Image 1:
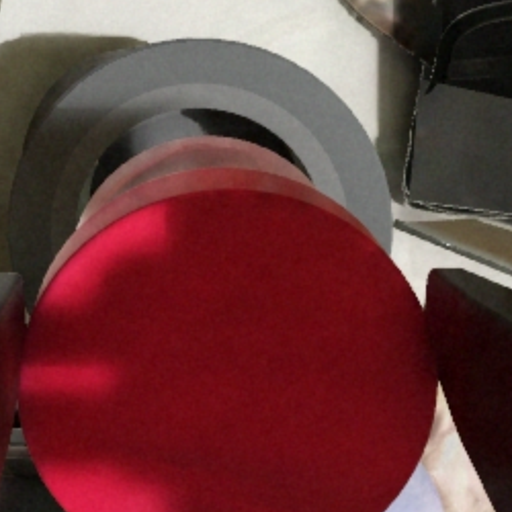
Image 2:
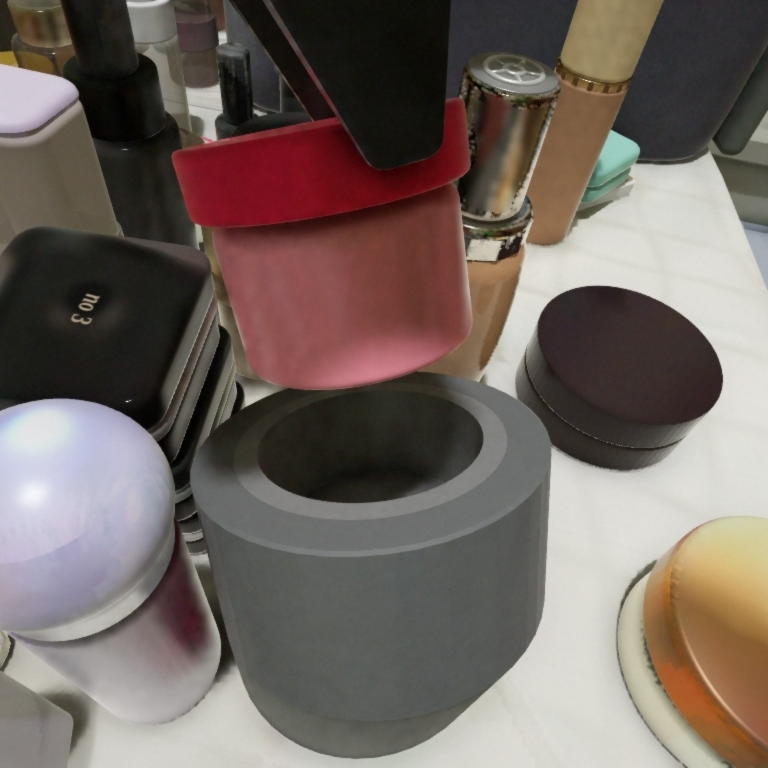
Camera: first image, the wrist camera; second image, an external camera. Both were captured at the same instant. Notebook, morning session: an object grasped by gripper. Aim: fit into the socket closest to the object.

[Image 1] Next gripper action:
Tilt the object's back end 6 deg toward the top of the picture, pivoting on its leading end. Then slide it straight in.
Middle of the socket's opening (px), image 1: (198, 231)
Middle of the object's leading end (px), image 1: (205, 265)
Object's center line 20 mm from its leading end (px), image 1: (213, 313)
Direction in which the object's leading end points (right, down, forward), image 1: [0.00, -0.17, 0.99]
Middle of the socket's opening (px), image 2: (370, 436)
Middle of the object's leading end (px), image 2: (360, 339)
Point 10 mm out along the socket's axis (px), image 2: (366, 398)
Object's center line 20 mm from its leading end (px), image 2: (342, 249)
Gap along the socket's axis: 24.8 mm
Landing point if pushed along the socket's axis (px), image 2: (370, 438)
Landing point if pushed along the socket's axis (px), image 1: (201, 231)
